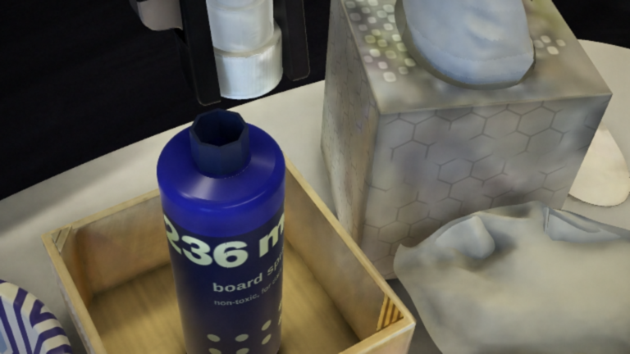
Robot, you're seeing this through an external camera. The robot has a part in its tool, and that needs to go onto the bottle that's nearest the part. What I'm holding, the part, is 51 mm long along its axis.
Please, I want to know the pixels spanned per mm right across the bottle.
2.7
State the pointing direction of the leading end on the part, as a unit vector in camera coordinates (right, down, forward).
[-0.02, 0.67, 0.74]
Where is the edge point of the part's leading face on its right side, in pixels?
[282, 69]
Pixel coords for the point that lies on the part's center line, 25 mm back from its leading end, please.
[237, 10]
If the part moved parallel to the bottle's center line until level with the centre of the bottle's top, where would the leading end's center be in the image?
[243, 141]
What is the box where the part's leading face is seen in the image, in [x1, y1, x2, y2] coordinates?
[200, 46, 282, 99]
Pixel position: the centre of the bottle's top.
[219, 128]
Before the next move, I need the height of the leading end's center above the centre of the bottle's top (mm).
33.4 mm
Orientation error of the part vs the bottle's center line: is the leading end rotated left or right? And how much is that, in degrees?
Right, 1.3°
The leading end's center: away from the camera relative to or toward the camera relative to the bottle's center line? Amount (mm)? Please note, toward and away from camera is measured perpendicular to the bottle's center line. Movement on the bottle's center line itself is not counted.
Toward, 7.8 mm
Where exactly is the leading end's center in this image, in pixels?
[241, 72]
